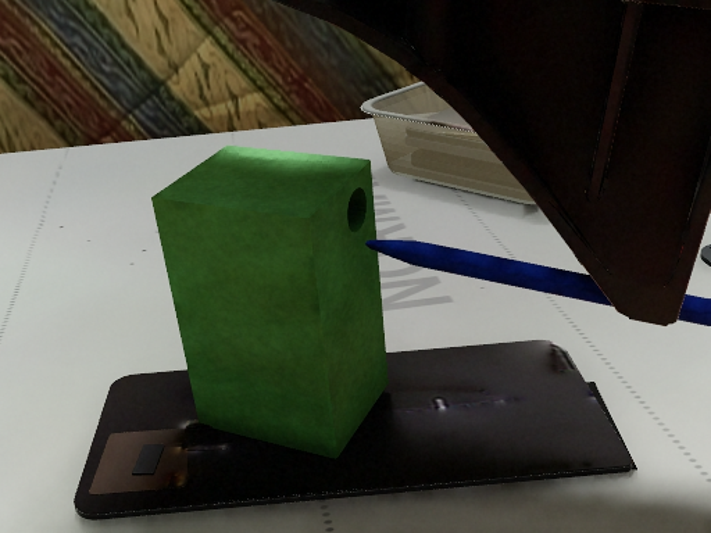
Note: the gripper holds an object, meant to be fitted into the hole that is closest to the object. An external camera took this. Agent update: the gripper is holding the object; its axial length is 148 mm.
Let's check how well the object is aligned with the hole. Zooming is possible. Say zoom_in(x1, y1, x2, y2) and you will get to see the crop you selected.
zoom_in(310, 150, 500, 340)
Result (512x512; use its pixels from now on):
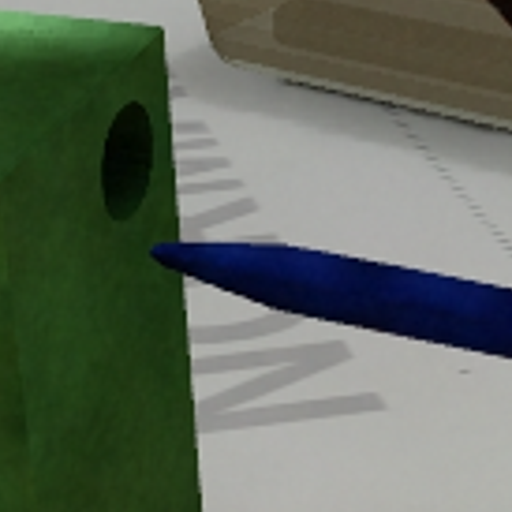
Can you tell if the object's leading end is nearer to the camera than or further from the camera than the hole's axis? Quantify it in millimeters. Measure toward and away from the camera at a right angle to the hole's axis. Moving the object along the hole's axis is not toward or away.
Nearer, 0.6 mm
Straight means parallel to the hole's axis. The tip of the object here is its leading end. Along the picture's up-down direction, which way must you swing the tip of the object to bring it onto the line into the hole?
Downward
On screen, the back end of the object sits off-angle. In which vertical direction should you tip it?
Up
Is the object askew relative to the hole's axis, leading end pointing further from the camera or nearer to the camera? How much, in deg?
Nearer, 10°
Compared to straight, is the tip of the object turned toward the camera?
Yes
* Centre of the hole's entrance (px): [127, 162]
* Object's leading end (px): [152, 251]
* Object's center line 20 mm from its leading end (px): [359, 292]
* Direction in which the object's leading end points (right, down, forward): [-0.95, -0.20, 0.24]
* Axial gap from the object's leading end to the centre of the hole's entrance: 4.0 mm
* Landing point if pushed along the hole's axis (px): [113, 245]
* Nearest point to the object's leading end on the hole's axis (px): [166, 166]
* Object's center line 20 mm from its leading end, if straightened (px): [352, 279]
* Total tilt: 10°
